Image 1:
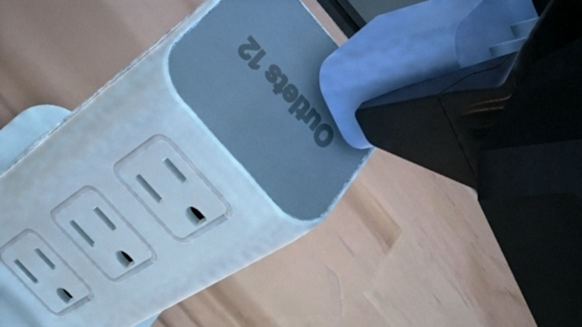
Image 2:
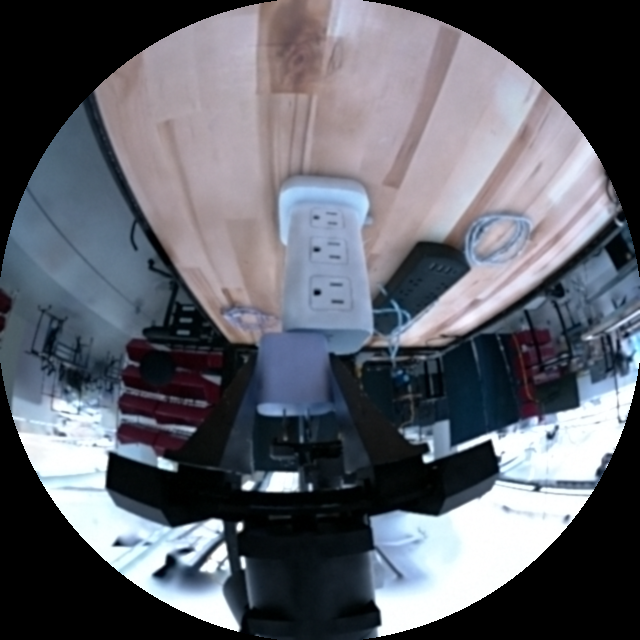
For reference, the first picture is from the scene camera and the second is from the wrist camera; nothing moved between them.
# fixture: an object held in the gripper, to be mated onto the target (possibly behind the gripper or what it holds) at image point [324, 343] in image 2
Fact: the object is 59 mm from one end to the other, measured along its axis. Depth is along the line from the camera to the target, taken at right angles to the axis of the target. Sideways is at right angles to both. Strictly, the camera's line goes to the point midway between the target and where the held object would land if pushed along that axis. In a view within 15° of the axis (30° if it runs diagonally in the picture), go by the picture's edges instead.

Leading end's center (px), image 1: [371, 80]
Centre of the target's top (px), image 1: [284, 92]
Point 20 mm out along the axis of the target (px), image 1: [333, 59]
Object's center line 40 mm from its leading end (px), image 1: [495, 49]
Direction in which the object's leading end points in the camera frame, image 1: [-0.72, 0.14, 0.68]
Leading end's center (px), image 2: [292, 344]
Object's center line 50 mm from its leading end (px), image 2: [296, 422]
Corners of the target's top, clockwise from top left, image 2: [280, 326], [378, 328], [355, 354], [284, 353]
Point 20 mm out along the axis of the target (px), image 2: [325, 370]
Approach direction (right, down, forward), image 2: [-0.01, -0.92, 0.40]
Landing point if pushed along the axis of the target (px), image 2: [292, 335]
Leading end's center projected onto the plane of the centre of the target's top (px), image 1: [357, 89]
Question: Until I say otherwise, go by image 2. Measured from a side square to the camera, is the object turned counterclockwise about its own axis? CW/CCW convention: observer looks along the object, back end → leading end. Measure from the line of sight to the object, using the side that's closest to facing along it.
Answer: No
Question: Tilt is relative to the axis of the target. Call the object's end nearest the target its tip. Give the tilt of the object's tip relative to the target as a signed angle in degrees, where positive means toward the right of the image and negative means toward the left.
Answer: -4.2°
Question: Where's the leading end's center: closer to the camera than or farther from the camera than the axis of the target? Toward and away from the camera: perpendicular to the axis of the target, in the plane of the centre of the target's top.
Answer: Closer
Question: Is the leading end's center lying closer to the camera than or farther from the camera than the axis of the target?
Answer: Closer
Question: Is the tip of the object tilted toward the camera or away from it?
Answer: away
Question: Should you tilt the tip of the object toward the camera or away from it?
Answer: toward
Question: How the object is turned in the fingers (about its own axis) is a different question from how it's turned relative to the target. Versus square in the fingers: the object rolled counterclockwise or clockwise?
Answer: Clockwise
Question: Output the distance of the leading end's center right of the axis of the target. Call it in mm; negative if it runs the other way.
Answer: -22
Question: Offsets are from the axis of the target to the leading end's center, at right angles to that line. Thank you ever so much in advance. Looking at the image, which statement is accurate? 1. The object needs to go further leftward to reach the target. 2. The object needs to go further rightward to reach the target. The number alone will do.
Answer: 2
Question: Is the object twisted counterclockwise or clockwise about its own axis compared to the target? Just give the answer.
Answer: Clockwise
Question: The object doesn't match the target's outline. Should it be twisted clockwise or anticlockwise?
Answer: anticlockwise
